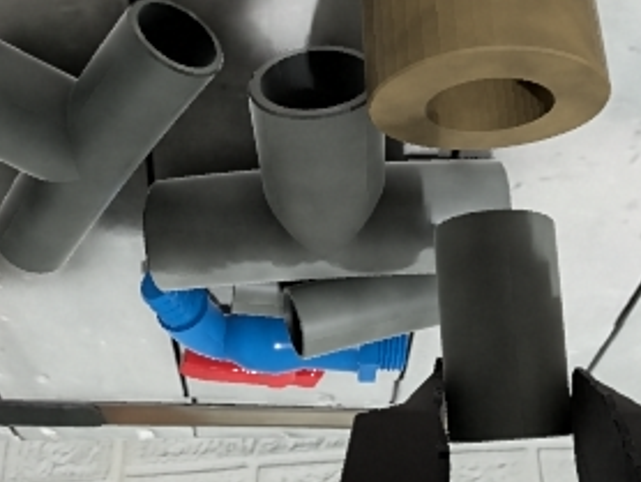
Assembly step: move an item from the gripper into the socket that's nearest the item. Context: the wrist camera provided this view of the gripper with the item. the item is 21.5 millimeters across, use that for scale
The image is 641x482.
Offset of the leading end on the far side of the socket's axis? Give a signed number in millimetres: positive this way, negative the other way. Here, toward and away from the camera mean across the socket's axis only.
-0.8
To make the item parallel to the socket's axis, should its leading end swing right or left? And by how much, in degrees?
1° left
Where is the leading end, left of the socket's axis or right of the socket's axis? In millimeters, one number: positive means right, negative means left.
-1.6
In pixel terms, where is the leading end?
(493, 226)
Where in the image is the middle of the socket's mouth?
(490, 106)
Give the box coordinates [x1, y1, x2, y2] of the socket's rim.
[424, 77, 554, 131]
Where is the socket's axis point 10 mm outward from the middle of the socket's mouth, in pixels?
(495, 154)
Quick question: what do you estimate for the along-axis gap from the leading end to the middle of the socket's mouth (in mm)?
24.0
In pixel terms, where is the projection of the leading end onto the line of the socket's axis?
(502, 227)
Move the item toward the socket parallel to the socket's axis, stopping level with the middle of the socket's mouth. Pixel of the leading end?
(481, 105)
